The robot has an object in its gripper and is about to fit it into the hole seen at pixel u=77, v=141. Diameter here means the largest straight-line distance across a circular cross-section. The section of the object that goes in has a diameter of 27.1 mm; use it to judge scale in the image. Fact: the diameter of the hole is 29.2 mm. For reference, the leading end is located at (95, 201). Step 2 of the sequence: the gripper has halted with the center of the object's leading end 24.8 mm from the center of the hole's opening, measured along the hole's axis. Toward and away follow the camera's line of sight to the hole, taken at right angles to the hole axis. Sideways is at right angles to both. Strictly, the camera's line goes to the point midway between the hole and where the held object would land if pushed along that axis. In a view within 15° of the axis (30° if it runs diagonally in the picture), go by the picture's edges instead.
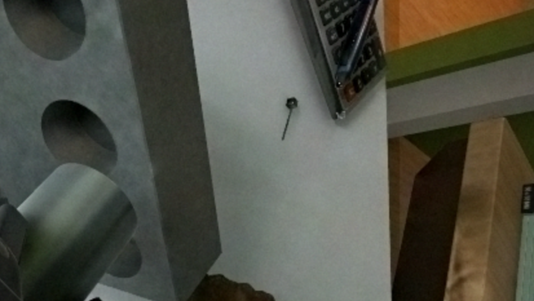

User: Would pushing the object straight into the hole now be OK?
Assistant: No. Swing the object's rear end 4 degrees toward the top of the picture and 5 degrees nearer to the camera, pivoting on its leading end. Move the object 15.9 mm toward the top of the picture and 18.3 mm further from the camera. Then guide it straight in.
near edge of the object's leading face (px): (118, 184)
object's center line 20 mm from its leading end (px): (49, 254)
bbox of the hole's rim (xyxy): [41, 99, 117, 181]
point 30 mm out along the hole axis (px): (15, 194)
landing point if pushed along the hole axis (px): (144, 153)
